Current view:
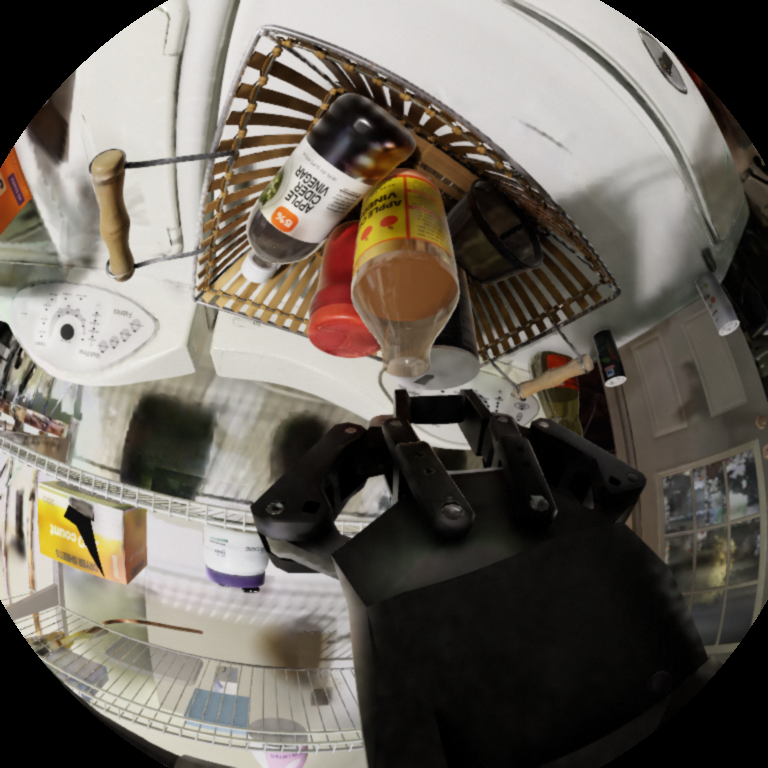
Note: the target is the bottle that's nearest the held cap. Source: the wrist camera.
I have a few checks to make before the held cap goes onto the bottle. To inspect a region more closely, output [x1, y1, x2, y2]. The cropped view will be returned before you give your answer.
[330, 300, 500, 470]
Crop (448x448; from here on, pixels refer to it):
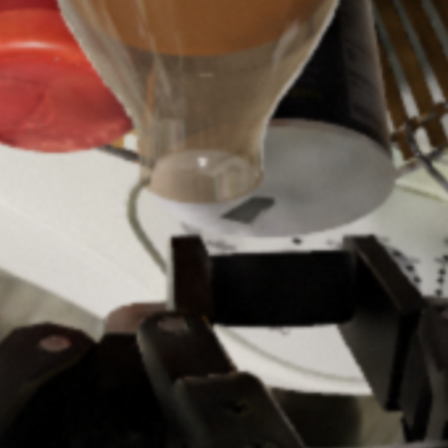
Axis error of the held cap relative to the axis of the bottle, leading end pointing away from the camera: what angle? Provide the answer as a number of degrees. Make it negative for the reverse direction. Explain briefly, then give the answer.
If it were straight, the held cap would be seen about 68° from end-on
It's seen about 88° from end-on
Its tail end leans 88 - 68 = 20° further from the camera, so its leading end points nearer to the camera
So: -20
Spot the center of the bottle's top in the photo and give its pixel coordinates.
(201,178)
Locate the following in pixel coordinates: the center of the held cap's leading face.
(280,253)
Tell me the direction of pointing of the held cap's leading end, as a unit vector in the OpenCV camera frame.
[-0.02, -1.00, 0.07]
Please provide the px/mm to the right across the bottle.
4.8
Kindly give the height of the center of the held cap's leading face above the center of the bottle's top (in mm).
16.3 mm
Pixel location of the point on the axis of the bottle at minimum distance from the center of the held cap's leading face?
(200,250)
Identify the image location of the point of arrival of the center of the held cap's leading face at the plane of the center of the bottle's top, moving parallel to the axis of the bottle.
(277,180)
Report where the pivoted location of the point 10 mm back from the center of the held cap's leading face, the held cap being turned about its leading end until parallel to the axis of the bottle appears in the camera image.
(281,300)
